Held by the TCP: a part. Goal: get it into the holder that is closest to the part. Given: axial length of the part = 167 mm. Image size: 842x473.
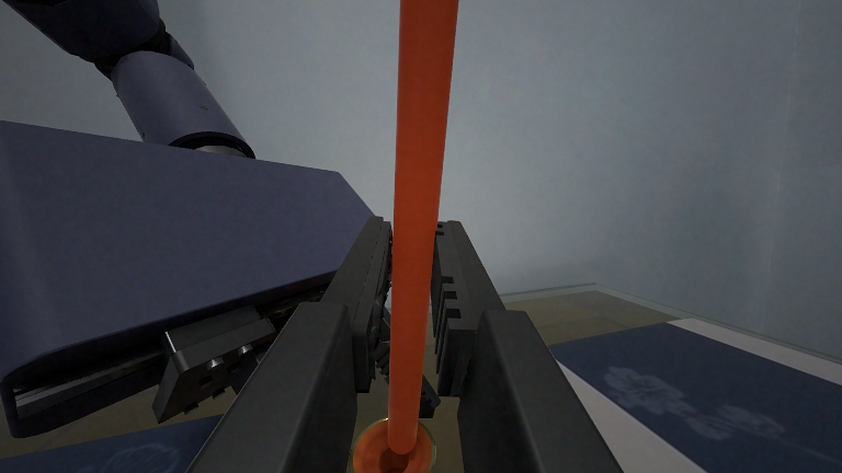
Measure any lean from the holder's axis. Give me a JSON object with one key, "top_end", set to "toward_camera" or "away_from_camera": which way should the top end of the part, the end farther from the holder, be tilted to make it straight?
{"top_end": "away_from_camera"}
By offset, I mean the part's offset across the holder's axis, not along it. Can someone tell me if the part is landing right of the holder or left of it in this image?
It's landing right of it.
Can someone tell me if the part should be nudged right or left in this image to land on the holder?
It should be nudged left.
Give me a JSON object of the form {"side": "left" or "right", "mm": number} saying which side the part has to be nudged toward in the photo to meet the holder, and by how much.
{"side": "left", "mm": 3.8}
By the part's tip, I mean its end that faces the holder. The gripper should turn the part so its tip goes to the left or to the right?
So the tip goes to the right.
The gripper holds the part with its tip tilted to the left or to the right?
The tip is tilted to the left.
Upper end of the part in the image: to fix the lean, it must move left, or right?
left
